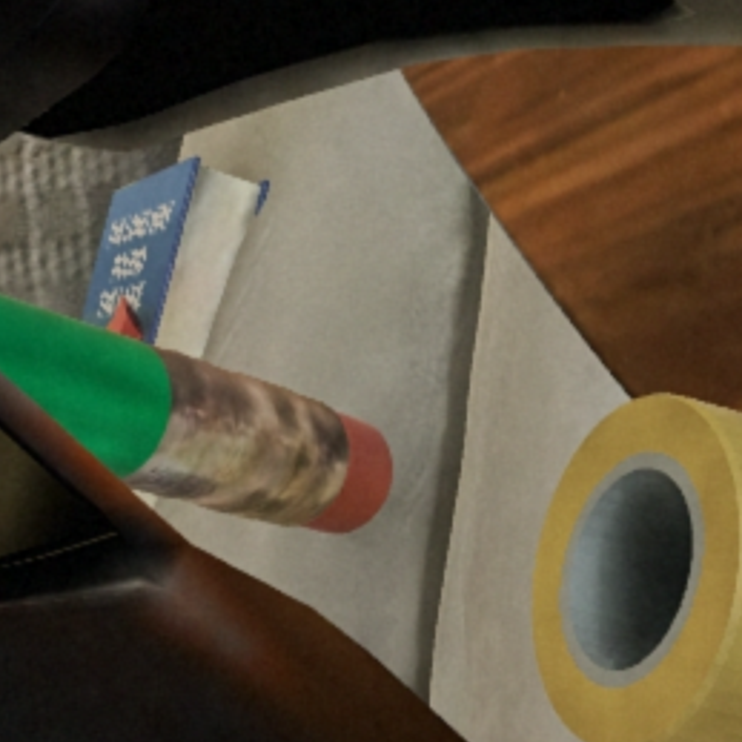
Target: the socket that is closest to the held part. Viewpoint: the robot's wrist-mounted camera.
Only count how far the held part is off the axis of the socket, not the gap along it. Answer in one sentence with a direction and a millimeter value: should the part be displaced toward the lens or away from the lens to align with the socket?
It should be displaced 1.1 mm toward the lens.
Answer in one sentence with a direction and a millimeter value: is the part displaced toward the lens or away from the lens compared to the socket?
It is displaced 1.1 mm away from the lens.
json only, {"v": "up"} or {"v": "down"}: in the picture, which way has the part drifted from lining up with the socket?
{"v": "up"}
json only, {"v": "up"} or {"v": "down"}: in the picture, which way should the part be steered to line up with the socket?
{"v": "down"}
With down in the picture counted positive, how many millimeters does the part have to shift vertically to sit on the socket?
1.5 mm
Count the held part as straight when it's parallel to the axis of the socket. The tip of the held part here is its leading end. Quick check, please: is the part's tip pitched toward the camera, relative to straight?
No
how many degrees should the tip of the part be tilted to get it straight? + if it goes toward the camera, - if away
+28°
